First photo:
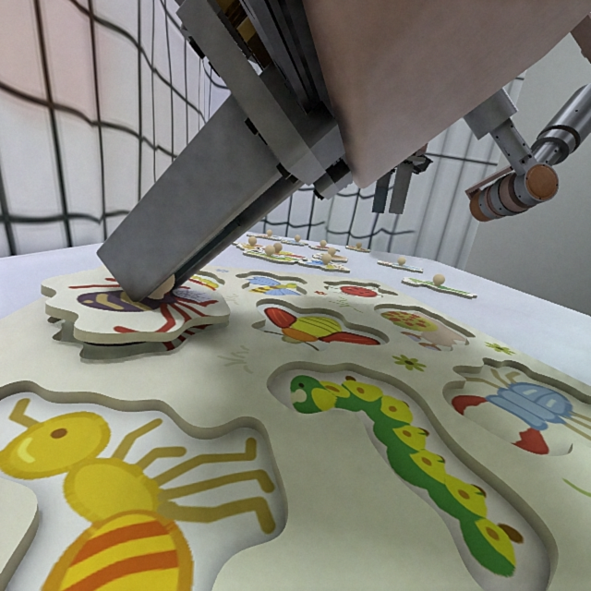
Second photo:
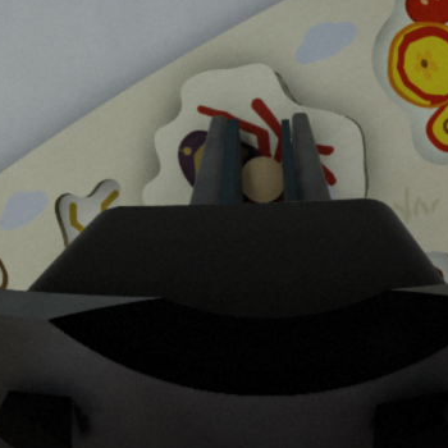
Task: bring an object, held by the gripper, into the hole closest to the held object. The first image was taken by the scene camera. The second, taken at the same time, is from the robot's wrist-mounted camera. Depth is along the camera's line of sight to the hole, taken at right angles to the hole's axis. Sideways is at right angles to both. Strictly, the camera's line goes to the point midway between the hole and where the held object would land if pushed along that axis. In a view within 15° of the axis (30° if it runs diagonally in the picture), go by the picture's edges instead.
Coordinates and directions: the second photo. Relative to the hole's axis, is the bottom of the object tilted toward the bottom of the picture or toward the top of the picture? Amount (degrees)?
8° up
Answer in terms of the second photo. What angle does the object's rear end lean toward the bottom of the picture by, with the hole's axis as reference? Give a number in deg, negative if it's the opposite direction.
8
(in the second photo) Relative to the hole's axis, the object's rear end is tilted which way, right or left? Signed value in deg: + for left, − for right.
-1
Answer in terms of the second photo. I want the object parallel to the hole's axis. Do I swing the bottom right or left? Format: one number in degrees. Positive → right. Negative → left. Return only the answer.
1
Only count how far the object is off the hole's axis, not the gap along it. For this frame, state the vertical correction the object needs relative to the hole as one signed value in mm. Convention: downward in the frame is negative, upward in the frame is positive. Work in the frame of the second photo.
+1.9 mm
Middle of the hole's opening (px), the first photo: x=149, y=319
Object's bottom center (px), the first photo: x=147, y=304
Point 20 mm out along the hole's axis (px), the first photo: x=149, y=272
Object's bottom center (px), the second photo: x=254, y=174
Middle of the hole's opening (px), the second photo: x=265, y=170
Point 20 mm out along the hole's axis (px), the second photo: x=263, y=163
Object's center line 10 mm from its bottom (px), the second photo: x=253, y=176
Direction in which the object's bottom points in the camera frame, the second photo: [0.04, -0.03, 1.00]
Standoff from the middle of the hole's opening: 7.7 mm
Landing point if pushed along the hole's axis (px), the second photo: x=255, y=176
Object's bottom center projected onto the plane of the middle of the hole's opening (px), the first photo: x=147, y=322
